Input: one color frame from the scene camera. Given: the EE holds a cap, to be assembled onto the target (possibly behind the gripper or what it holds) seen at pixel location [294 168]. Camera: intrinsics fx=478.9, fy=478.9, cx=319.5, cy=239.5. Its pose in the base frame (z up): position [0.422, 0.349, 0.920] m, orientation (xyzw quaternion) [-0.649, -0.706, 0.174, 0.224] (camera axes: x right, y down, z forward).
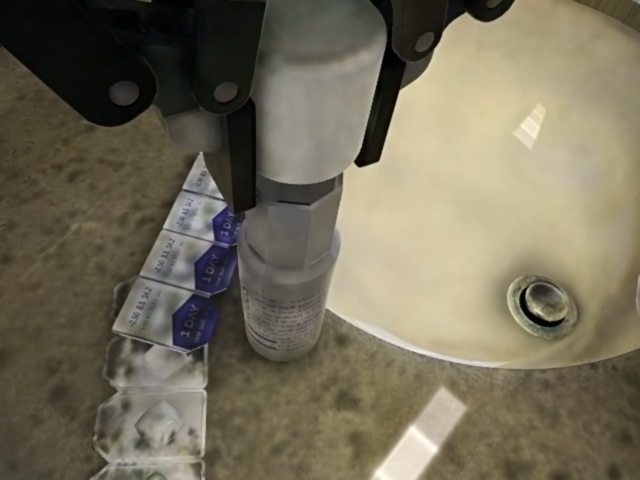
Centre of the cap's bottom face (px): (297, 139)
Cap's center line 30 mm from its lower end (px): (304, 45)
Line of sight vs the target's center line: 41°
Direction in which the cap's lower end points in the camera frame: [-0.09, 0.52, 0.85]
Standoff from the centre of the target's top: 8 mm
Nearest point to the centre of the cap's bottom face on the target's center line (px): (295, 150)
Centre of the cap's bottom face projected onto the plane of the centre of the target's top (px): (296, 157)
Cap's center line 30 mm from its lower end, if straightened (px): (304, 43)
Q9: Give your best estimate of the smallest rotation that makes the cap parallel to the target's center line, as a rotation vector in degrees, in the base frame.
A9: [0, -1, 0]
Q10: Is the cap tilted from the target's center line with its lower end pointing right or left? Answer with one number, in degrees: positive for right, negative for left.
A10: 0
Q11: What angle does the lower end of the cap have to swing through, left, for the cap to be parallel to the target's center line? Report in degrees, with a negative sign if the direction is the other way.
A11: 0
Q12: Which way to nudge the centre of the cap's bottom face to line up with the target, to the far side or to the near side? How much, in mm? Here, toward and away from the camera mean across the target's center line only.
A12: Near side, 4 mm
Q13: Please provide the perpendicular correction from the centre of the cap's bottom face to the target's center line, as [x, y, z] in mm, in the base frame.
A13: [4.4, -0.1, 0.0]
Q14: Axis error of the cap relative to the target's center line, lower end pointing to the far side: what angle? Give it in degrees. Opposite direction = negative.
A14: 1
